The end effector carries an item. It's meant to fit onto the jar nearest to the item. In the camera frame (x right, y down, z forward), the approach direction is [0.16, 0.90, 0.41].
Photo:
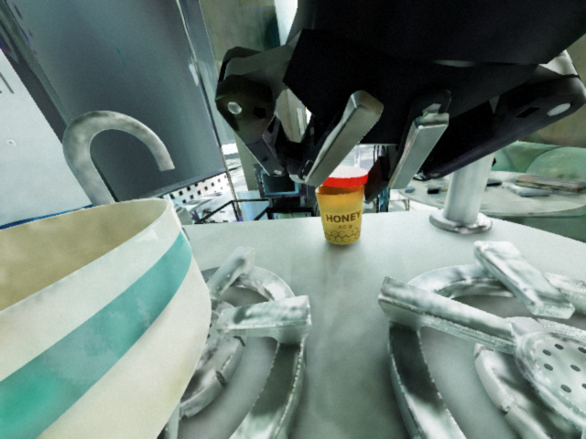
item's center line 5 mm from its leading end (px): [339, 173]
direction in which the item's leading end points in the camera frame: [0.02, 0.89, 0.46]
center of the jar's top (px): [338, 187]
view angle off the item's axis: 75°
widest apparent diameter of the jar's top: 50 px
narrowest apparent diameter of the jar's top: 14 px

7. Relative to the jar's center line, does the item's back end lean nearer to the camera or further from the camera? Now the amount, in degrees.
1° nearer
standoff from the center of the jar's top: 0.77 cm
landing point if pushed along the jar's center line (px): [339, 187]
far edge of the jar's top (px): [338, 181]
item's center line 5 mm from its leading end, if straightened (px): [338, 173]
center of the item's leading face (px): [338, 179]
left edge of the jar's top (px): [314, 189]

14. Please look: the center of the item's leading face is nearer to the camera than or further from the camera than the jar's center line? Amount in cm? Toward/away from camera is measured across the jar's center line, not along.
Unclear from this view: somewhere between 0.60 cm nearer and 0.80 cm further. A closer look or another angle would help.

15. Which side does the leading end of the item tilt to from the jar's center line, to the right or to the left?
left

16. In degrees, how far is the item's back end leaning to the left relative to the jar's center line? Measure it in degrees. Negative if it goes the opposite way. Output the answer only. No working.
-8
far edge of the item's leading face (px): [338, 172]
